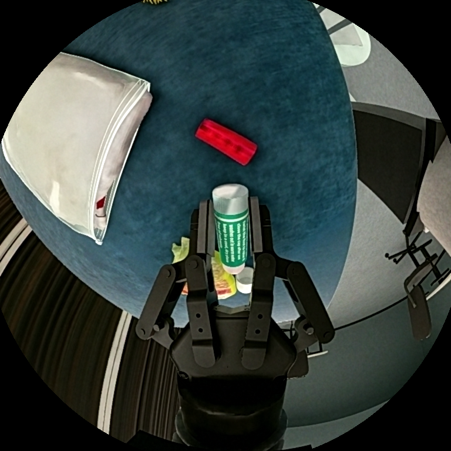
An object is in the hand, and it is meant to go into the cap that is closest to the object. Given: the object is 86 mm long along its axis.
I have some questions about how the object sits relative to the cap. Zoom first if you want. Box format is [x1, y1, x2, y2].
[180, 200, 290, 310]
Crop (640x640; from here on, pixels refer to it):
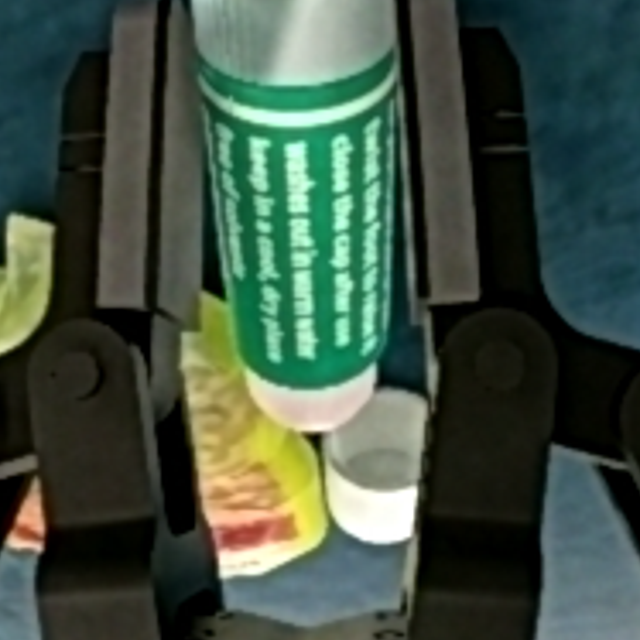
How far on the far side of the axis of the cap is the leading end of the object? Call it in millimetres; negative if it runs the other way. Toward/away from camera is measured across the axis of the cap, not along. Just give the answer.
-8.7
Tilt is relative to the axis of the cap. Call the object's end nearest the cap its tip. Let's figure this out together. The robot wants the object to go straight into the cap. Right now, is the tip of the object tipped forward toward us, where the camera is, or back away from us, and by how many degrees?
Forward toward us, 3 degrees.
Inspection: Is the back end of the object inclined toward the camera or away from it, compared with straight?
The back end is inclined 3° away from the camera.
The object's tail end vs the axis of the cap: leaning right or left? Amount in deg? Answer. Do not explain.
0°
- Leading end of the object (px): (312, 390)
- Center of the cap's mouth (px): (385, 438)
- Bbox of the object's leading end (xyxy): [259, 350, 365, 433]
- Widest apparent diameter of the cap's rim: 109 px
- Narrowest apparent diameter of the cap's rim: 90 px
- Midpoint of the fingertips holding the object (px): (291, 68)
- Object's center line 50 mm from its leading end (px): (302, 172)
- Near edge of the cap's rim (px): (386, 485)
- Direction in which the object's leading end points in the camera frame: [0.06, 0.80, 0.60]
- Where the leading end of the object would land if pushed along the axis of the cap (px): (316, 473)
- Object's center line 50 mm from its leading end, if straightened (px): (301, 185)
